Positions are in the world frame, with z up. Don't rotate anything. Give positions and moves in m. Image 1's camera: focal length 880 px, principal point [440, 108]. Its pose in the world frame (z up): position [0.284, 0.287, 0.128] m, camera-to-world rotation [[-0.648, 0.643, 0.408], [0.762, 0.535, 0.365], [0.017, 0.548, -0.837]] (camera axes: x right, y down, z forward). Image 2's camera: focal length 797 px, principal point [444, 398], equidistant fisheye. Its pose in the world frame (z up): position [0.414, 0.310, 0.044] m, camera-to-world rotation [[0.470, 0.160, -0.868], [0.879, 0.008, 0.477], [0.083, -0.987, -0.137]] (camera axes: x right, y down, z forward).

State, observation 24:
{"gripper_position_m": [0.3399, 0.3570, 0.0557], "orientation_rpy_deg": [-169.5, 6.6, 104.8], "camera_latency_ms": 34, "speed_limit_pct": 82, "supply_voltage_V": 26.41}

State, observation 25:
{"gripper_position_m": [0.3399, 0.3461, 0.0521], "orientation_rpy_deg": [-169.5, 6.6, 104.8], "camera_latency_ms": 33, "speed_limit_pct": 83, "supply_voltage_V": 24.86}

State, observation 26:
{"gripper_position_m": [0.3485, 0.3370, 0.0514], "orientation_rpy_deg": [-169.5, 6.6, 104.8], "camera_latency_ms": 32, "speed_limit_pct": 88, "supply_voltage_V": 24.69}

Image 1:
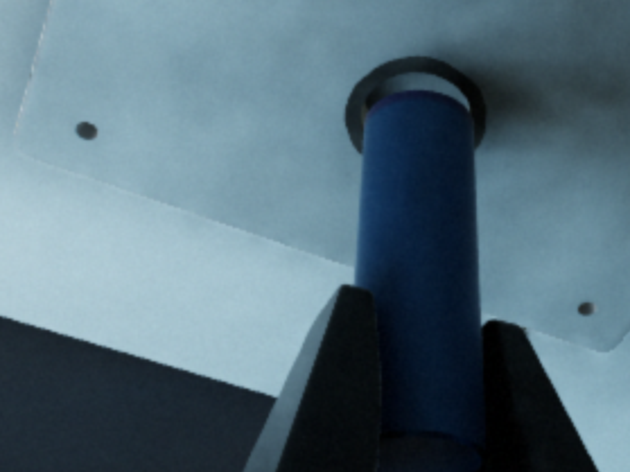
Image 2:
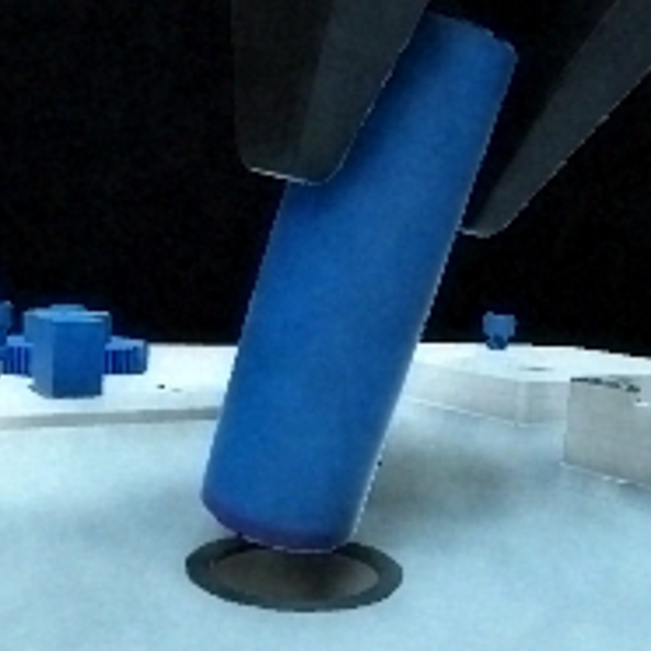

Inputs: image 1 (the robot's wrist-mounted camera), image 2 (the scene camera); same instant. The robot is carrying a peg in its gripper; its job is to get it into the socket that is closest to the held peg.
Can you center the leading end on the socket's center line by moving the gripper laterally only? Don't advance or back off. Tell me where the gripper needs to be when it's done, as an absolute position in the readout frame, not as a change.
[0.3509, 0.3384, 0.0514]
